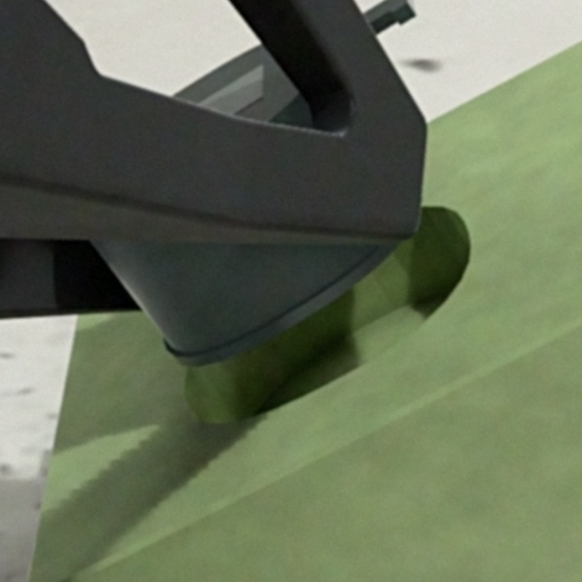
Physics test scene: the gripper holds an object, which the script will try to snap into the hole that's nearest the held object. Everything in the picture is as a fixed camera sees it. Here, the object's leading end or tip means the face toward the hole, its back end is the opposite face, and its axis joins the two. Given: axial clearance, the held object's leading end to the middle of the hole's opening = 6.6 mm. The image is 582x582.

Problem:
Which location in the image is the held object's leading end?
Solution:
(295, 265)
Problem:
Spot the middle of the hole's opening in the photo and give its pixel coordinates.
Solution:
(325, 309)
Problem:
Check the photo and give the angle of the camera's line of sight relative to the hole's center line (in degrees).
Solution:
64.7°
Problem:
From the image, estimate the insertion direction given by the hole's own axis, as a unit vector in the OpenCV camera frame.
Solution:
[0.48, 0.79, 0.38]
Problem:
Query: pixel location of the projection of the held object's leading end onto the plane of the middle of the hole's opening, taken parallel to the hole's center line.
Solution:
(325, 310)
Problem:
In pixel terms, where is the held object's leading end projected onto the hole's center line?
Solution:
(296, 265)
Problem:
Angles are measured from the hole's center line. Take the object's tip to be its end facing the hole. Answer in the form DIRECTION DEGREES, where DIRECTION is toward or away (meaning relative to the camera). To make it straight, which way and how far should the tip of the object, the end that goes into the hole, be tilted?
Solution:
away 2.1
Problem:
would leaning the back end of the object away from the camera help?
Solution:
no
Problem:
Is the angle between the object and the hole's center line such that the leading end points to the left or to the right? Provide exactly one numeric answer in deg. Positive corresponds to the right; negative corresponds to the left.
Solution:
2.4
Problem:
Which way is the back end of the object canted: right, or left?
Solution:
It's canted left.
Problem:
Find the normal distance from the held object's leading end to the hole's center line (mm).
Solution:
0 mm
